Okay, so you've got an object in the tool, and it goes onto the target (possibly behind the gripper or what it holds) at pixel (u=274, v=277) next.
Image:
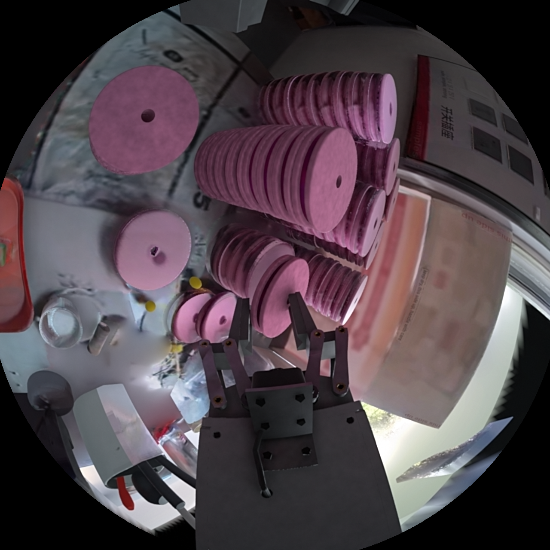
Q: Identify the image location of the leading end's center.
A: (276, 294)
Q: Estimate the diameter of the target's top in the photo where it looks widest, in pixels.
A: 73 px
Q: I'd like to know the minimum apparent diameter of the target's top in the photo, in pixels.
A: 37 px
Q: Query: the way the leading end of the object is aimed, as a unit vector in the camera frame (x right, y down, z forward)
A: [-0.82, -0.33, 0.47]
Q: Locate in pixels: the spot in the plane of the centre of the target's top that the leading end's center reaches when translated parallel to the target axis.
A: (259, 283)
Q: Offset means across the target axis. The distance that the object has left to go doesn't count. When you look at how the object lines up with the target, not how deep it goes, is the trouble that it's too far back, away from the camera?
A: No
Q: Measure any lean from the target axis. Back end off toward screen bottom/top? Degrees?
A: Toward screen top, 6°
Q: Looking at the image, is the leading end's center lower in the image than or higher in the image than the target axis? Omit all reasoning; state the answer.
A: Lower
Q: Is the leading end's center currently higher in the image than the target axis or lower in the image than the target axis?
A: Lower
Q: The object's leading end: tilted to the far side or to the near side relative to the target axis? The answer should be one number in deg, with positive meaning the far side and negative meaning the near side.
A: -1
